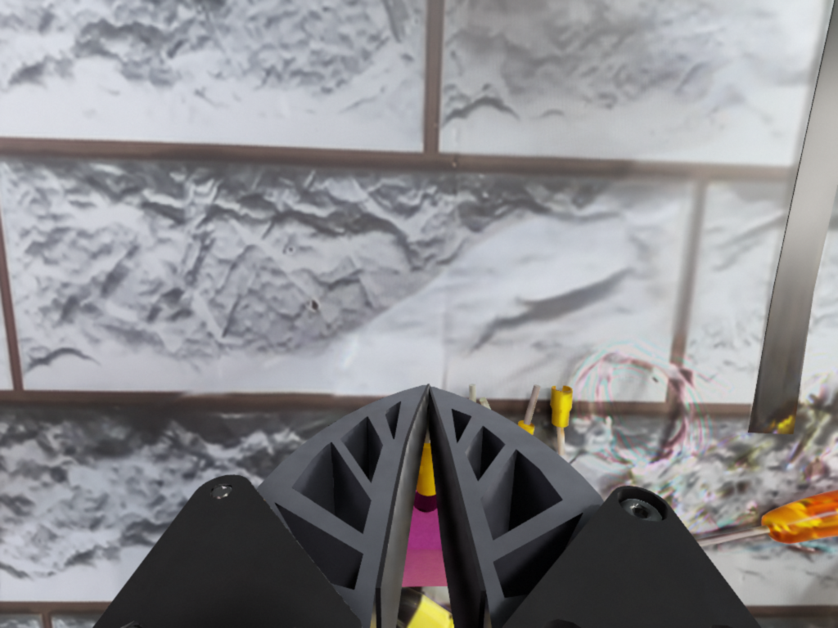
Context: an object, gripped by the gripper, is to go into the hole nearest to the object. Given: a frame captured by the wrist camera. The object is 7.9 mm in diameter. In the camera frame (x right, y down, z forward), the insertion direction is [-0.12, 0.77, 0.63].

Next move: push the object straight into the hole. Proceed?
Not yet. Tilt the object's tail end 13° to the right and 19° toward the viewer, pivoting on its leading end. Shift the object 1.9 mm toward the viewer. Then slide it straight in.
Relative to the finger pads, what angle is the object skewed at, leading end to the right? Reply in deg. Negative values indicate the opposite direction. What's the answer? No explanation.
2
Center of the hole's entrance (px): (425,497)
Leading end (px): (428,486)
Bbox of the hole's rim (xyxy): [410, 482, 440, 512]
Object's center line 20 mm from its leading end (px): (426,428)
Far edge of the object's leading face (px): (431,477)
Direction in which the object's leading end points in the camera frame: [0.03, 0.95, 0.31]
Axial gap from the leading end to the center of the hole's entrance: 2.7 mm
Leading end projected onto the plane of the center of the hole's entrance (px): (427,491)
